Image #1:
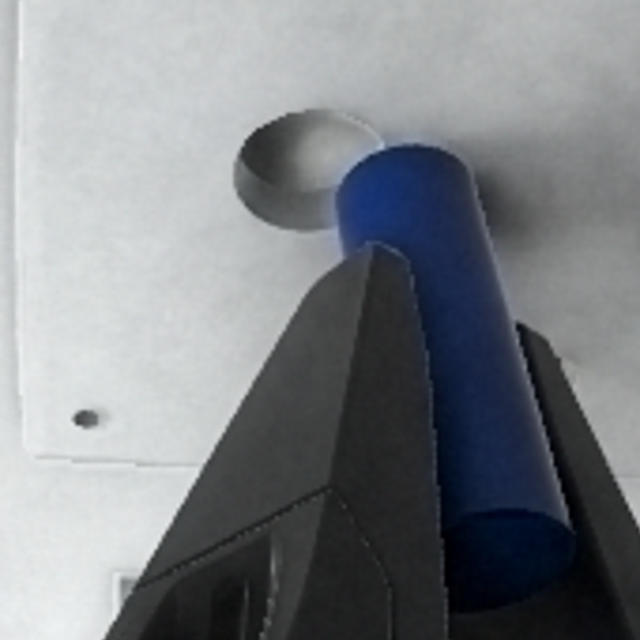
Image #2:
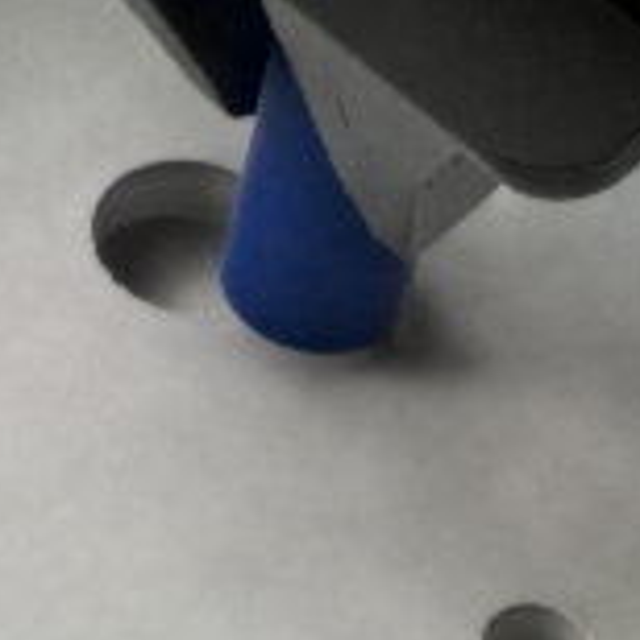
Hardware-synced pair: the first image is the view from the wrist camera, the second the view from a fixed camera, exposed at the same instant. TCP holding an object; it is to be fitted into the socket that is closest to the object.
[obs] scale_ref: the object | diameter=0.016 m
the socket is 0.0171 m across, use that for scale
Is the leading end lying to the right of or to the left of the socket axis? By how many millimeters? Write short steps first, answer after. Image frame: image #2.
Leading end at [312, 285], socket at [194, 236]
Gap along the axis ≈ 0.4 mm
Pushed straight in, it lands at [312, 289]
Its miss has a component of 126.8 px to the right
Scale that way ≈ 11.77 px/mm
Offset = 126.8 / 11.77 = 10.8 mm
Answer: 10.8 mm right

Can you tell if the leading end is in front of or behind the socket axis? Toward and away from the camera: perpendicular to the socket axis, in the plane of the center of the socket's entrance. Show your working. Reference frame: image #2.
Image #2: leading end at [312, 285], socket at [194, 236]
Image #1: leading end at [405, 198], socket at [312, 174]
Let g be the gap along the axis, d the offset away from image #2's camera, and s the offset to the right in image #2
s ≈ 10.8 mm
In image #2 it looks -2.0 mm out along the axis: 0.66 g + 0.75 d - 0.01 s = -2.0
In image #1 it looks 3.7 mm out along the axis: 0.64 g - 0.76 d + 0.13 s = 3.7
Solving: g = 0.3 mm, d = -2.8 mm
Answer: in front

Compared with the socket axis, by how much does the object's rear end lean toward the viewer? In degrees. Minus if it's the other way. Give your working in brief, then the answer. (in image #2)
If it were straight, the object would be seen about 41° from end-on
It's seen about 42° from end-on
Its rear end leans 42 - 41 = 1° away from the viewer, so its leading end points toward the viewer
Answer: -1
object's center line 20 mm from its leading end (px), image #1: [431, 324]
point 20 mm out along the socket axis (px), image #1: [326, 304]
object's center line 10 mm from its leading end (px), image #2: [332, 208]
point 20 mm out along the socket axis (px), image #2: [228, 81]
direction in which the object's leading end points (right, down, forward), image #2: [-0.19, 0.62, 0.76]
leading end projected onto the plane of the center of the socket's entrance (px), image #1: [404, 195]
